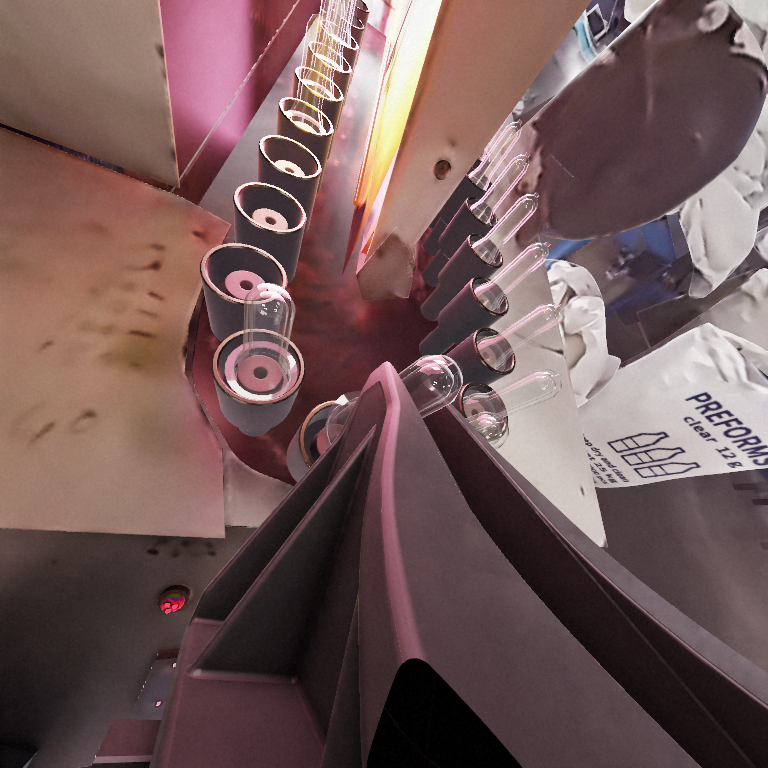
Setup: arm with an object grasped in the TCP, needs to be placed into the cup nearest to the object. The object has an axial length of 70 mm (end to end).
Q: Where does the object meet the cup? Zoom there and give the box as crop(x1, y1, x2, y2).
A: crop(310, 300, 530, 520)
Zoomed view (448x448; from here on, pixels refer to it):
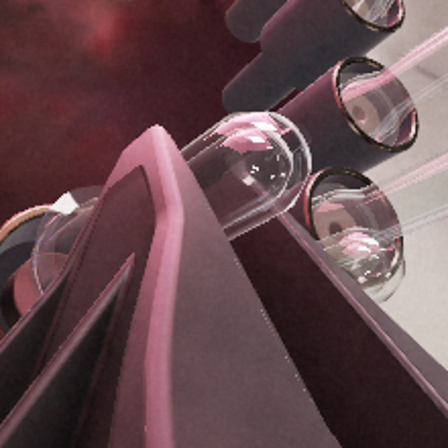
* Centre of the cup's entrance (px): (65,282)
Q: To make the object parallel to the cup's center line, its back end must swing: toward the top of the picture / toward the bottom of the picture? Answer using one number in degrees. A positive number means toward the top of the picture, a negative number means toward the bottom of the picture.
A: -1.4
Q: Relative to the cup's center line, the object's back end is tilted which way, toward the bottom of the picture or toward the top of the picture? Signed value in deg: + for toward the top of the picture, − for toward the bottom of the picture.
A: 1.4
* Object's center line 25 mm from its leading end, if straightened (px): (124,240)
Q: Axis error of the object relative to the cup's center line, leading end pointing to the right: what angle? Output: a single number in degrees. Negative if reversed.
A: -5.2
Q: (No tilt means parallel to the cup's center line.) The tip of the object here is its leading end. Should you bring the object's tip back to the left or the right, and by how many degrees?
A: The right, 5.2°
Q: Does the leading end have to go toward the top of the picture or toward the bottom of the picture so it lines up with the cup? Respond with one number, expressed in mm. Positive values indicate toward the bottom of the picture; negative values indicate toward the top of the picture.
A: 2
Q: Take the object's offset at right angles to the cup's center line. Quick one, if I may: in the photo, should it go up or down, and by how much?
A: Down, 2 mm
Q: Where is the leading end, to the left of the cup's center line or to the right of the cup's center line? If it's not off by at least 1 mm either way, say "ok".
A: Right
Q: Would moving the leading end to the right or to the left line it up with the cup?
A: Left
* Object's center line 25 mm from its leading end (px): (134,239)
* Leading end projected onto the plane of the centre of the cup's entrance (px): (76,277)
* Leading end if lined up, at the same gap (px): (70,278)
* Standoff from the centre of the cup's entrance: 4 mm
